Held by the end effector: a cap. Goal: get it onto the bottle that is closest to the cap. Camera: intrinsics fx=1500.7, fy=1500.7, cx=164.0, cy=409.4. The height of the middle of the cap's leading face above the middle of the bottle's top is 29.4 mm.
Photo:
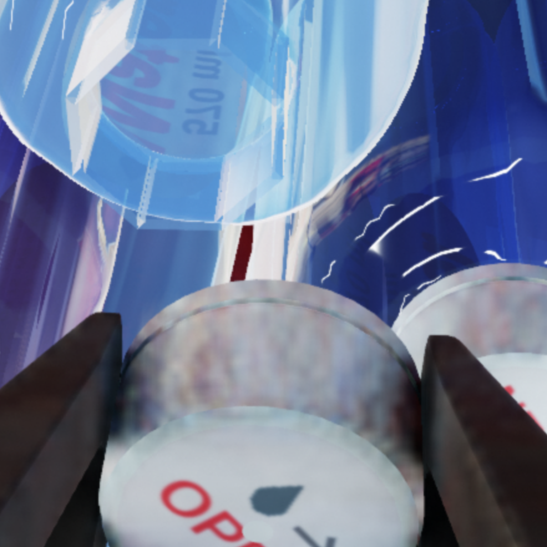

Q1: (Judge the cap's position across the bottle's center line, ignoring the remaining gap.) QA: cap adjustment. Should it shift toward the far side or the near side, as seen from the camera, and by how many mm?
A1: Near side, 12.7 mm

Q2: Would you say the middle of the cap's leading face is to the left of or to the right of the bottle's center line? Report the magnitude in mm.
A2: 14.1 mm right

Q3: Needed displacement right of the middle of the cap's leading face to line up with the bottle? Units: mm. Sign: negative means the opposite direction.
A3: -14.1

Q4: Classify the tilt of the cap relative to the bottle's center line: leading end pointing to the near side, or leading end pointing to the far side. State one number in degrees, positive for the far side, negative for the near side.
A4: -1
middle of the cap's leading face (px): (269, 400)
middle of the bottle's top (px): (175, 139)
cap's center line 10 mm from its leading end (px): (263, 464)
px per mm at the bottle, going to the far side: 7.6
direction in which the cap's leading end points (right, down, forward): [0.11, -0.65, 0.75]
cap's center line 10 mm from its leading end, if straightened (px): (264, 462)
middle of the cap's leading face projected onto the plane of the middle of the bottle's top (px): (281, 246)
